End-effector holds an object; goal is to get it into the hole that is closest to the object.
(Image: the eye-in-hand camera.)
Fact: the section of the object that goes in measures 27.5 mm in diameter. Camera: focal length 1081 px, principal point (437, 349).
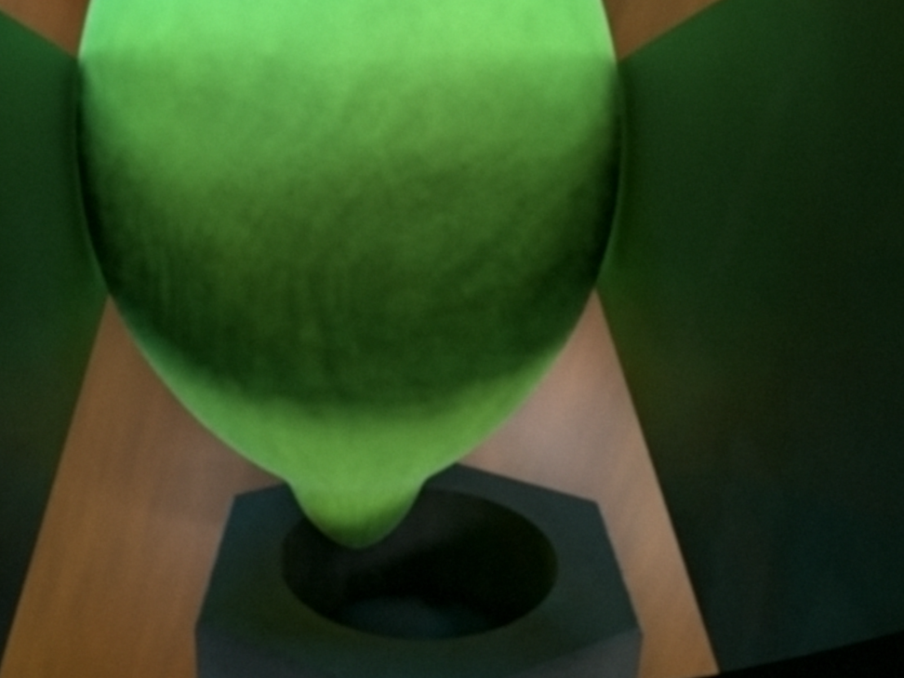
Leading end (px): (357, 544)
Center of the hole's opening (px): (419, 554)
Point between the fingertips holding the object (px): (345, 129)
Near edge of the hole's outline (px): (420, 640)
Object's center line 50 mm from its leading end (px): (350, 26)
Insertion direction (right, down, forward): [-0.04, 0.93, 0.36]
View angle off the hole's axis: 58 degrees
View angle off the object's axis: 61 degrees
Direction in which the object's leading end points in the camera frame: [-0.01, 0.95, 0.32]
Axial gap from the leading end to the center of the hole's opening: 1 mm
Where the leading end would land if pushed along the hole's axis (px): (357, 557)
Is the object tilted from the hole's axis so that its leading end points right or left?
Right
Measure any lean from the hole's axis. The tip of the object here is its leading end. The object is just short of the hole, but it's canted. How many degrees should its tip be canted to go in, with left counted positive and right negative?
+2°
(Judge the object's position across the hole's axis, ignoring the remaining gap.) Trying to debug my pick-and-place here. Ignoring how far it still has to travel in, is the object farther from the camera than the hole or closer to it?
Closer
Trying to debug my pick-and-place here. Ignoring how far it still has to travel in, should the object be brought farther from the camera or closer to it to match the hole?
Farther
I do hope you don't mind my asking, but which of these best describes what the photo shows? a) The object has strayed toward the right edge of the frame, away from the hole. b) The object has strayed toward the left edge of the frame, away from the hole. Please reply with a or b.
b
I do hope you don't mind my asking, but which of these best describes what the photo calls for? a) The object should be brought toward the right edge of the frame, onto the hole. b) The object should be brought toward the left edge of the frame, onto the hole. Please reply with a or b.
a
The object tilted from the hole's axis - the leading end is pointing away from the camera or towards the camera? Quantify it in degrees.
Towards, 3 degrees
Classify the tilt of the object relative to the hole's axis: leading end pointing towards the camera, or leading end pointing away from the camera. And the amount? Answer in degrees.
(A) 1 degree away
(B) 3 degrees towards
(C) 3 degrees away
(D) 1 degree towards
B
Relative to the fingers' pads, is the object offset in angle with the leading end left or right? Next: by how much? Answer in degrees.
0 degrees
